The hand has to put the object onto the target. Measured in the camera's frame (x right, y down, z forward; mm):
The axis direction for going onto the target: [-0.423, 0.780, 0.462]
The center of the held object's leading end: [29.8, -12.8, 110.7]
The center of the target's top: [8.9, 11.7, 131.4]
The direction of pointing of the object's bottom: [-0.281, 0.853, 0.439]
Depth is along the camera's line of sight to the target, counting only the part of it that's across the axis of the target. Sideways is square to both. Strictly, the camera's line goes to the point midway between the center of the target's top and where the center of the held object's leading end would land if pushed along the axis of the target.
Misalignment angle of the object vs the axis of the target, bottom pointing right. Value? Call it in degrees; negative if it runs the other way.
+9
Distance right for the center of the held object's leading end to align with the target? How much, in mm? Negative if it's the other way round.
-7
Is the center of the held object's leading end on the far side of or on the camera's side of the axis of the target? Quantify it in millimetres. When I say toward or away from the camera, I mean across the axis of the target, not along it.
3 mm to the camera's side
